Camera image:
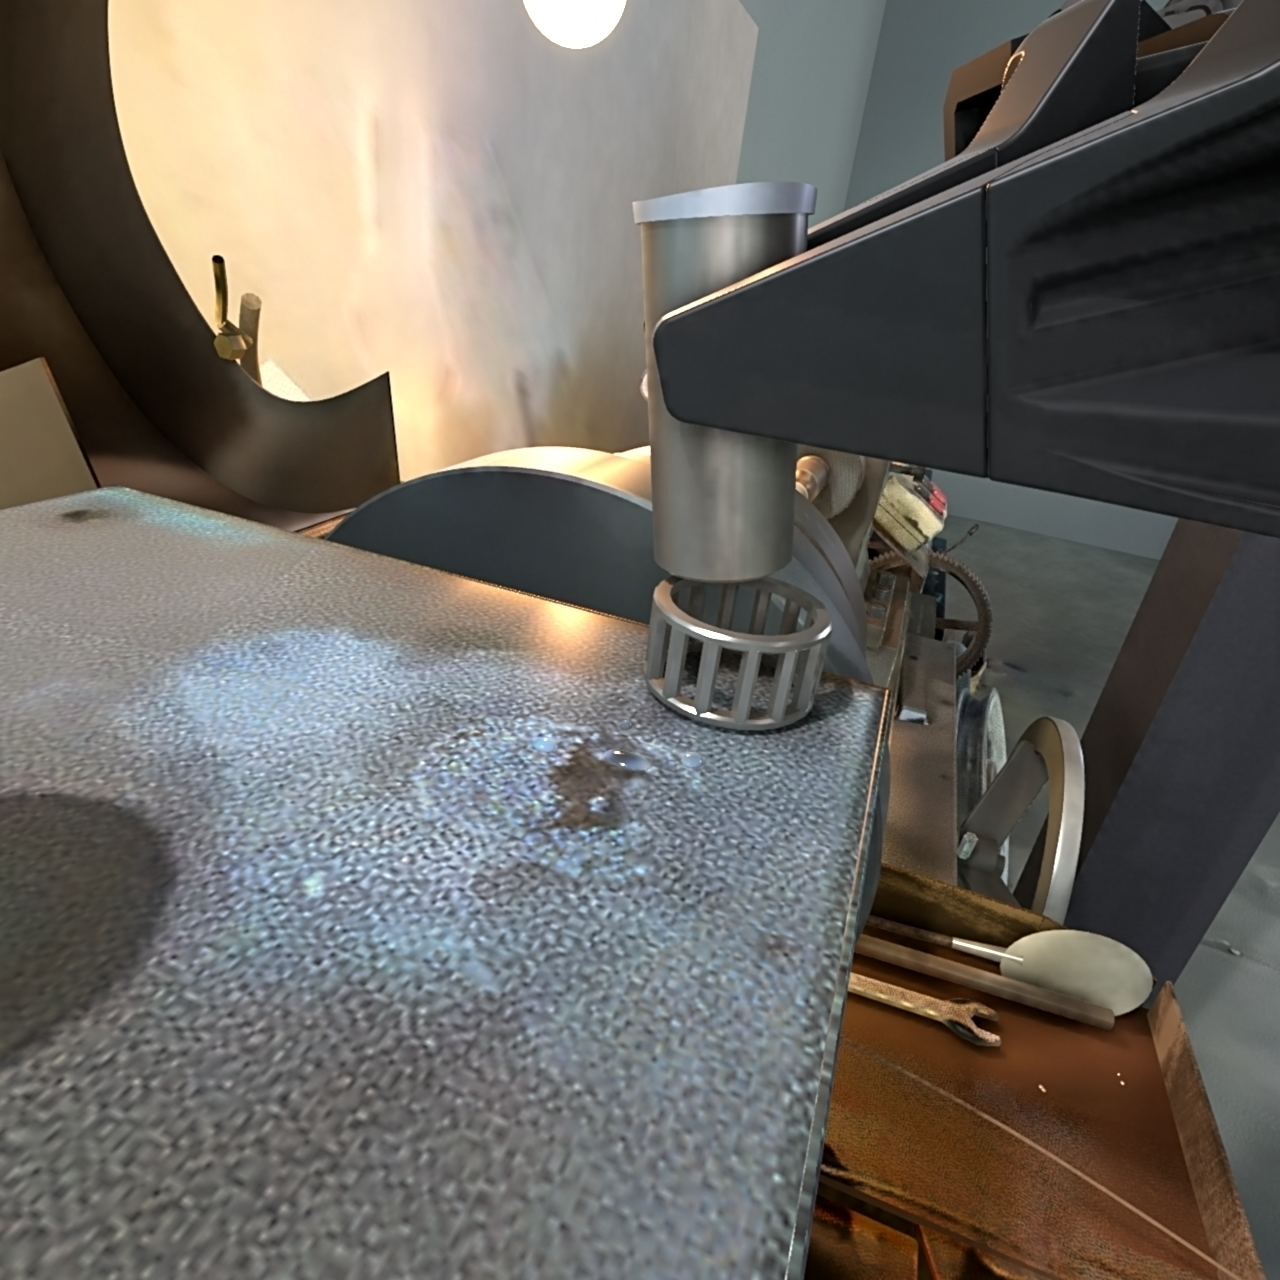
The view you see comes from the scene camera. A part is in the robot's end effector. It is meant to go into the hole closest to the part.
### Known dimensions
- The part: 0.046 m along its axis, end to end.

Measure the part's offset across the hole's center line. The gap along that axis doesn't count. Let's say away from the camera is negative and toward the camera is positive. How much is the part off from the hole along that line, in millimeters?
-7 mm

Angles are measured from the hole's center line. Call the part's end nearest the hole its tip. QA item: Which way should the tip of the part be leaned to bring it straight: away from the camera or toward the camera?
The tip should be leaned 2.0° toward the camera.

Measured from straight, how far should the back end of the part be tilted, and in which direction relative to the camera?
2.0°, away from the camera

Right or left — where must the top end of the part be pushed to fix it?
It must be pushed to the right.
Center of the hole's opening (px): (743, 602)
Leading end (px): (722, 558)
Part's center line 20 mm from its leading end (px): (723, 416)
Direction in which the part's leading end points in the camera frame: [0.05, 0.89, 0.45]
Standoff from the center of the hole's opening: 3 mm
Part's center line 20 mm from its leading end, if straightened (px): (747, 417)
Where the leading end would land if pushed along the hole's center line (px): (719, 579)
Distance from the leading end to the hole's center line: 8 mm
